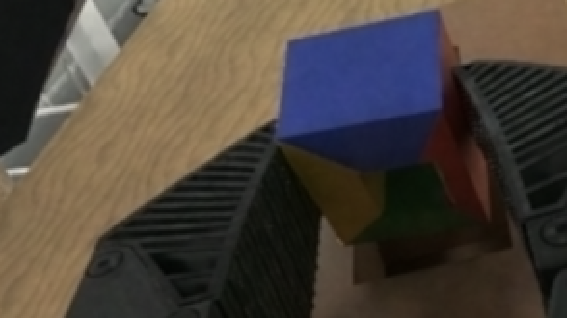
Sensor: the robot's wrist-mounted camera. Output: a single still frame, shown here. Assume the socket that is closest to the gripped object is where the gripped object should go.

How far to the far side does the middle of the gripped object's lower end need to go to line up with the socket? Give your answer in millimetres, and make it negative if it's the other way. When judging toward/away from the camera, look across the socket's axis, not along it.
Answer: -4.6
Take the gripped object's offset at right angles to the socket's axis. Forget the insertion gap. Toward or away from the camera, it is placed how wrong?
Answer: Too far away from the camera
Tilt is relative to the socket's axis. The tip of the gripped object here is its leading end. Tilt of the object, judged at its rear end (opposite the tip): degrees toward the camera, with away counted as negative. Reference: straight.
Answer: 12.4°
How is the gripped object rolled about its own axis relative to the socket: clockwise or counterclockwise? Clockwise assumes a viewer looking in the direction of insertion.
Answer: clockwise
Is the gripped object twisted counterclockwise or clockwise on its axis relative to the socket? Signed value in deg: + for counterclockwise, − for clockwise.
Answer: -6.0
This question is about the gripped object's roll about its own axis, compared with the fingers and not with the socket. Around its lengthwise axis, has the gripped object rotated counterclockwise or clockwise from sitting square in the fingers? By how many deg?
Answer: 8.0° clockwise
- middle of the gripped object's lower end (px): (415, 185)
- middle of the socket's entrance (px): (428, 220)
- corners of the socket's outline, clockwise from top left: (354, 195), (497, 159), (513, 248), (352, 286)
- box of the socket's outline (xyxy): [352, 159, 513, 286]
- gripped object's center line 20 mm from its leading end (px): (385, 125)
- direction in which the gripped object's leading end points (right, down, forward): [0.31, 0.68, 0.67]
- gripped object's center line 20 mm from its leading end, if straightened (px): (385, 109)
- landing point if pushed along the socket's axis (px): (423, 205)
